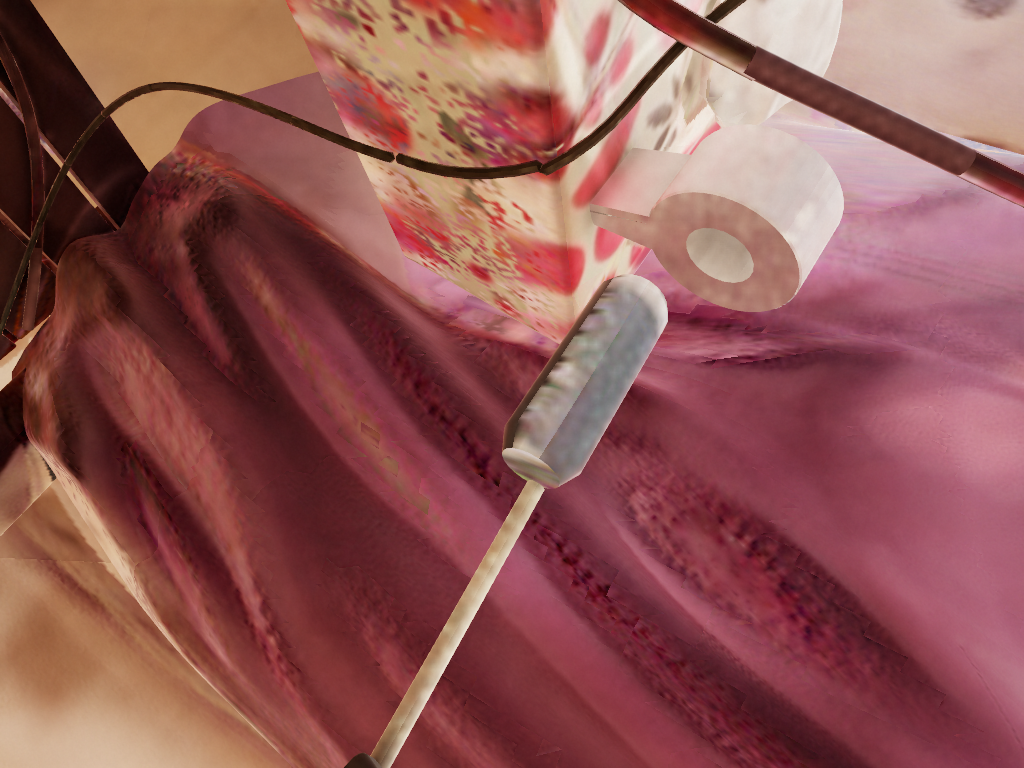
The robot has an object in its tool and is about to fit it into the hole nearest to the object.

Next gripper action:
Swing the object's tail end 4 degrees left and 9 degrees farther from the camera, pivoting on its leading end. Move the object 13.0 mm right and 10.5 mm farther from the camera. Then push it straight in.
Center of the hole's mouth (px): (719, 256)
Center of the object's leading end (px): (638, 295)
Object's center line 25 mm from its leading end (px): (600, 358)
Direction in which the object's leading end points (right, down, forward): [0.49, -0.74, 0.46]
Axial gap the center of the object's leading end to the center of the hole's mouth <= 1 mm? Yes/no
No
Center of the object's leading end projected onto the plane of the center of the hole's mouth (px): (695, 215)
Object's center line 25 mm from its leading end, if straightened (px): (592, 361)
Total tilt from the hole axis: 10 degrees
